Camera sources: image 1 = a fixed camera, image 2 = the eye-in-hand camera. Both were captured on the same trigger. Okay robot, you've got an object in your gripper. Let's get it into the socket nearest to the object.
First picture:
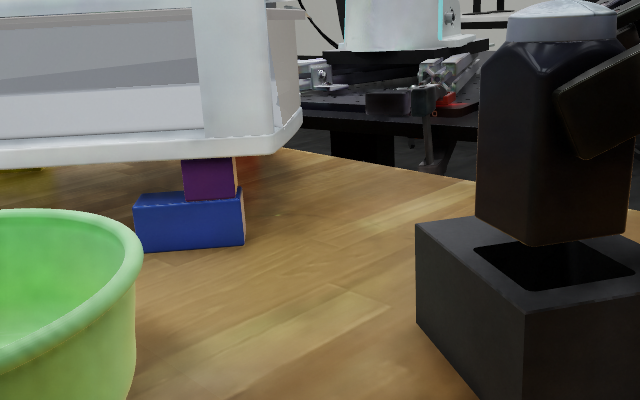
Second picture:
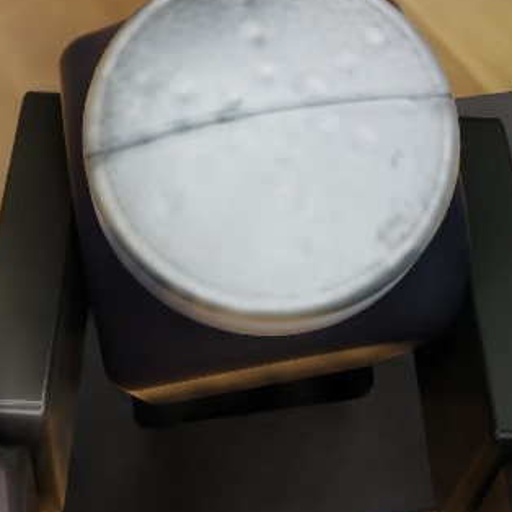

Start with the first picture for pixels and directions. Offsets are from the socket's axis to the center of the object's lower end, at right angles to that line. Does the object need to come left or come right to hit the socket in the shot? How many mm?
Right, 2 mm
